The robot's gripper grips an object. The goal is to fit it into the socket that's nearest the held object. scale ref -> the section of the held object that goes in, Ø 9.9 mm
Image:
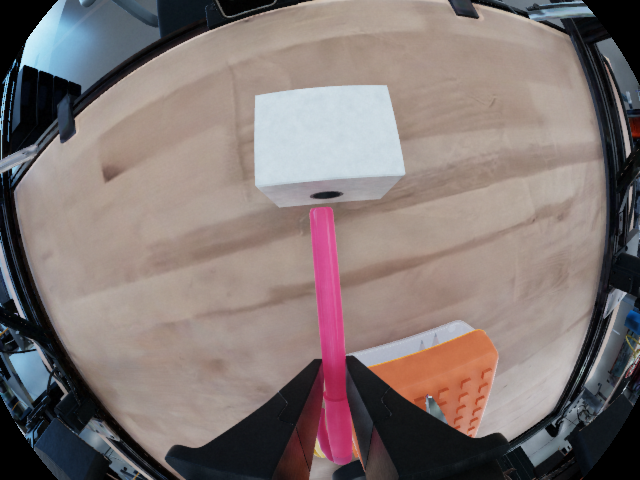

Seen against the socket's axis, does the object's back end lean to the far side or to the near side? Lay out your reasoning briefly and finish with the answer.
If it were straight, the object would be seen about 80° from end-on
It's seen about 84° from end-on
Its back end leans 84 - 80 = 4° to the far side, so its leading end points to the near side
So: Far side
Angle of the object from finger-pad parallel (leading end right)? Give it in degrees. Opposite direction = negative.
-1
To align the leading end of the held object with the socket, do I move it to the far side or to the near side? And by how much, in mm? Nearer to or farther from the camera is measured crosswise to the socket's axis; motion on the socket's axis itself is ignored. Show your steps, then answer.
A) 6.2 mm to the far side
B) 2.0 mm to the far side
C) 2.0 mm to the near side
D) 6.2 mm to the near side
Leading end at [320, 208], socket at [326, 195]
Gap along the axis ≈ 6.5 mm
Pushed straight in, it lands at [319, 192]
Its miss has a component of 3.4 px to the near side
Scale that way ≈ 0.55 px/mm
Offset = 3.4 / 0.55 = 6.2 mm
So: A
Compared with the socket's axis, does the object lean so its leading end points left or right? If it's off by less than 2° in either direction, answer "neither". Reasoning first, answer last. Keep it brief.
Leading end at [320, 208]
50 mm back along its center line: [331, 327]
If it were straight, that would be at [331, 330]
The difference has a component of 0.5 px right
At about 2.41 px/mm, that's 0.5 / 2.41 = 0.2 mm
Its back end leans asin(0.2 / 50) = 0° that way
So: neither
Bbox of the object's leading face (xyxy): [309, 206, 332, 209]
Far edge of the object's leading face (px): [321, 209]
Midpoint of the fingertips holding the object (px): [334, 360]
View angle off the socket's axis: 77°
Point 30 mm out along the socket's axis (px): [332, 265]
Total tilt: 4°
